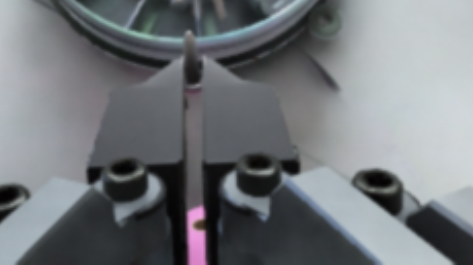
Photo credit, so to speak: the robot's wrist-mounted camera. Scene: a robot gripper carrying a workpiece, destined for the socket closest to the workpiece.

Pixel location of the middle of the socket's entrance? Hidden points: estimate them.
(206, 224)
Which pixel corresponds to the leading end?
(194, 91)
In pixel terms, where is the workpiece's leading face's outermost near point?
(194, 97)
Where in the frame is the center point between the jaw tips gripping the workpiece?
(191, 61)
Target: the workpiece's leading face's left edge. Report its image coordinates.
(181, 93)
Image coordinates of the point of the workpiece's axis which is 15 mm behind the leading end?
(188, 32)
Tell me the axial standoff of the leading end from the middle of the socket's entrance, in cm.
3.45 cm
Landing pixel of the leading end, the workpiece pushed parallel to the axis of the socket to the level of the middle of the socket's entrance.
(206, 236)
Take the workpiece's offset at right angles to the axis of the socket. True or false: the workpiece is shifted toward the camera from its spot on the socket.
True
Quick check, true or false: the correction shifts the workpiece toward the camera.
False
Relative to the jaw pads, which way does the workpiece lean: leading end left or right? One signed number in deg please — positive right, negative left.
3
